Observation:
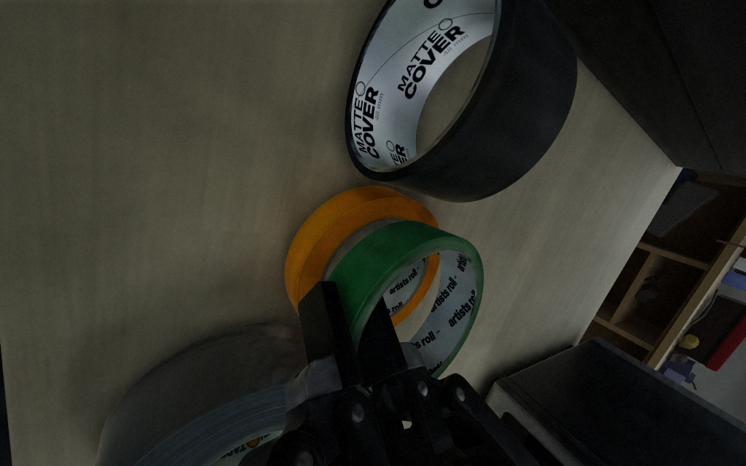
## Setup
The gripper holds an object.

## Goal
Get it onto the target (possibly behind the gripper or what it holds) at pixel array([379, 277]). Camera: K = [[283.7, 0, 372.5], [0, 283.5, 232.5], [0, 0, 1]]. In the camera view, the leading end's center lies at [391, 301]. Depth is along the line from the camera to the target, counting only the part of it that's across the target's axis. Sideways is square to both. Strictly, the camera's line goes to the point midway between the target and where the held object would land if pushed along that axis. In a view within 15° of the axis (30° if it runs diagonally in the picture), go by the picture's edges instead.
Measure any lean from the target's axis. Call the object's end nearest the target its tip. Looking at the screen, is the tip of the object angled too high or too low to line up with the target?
Too low
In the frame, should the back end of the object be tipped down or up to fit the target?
down
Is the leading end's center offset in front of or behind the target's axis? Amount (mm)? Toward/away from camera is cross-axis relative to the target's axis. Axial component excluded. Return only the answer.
11.0 mm in front
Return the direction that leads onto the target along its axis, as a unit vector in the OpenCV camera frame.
[-0.52, -0.39, 0.76]
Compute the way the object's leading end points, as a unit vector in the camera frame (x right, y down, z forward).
[-0.58, -0.31, 0.75]
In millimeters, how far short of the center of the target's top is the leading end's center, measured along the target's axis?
28.6 mm
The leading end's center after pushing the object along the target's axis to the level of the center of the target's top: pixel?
[364, 274]
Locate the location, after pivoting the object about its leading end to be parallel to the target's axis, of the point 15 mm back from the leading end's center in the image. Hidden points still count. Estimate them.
[408, 318]
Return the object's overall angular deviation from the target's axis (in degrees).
6
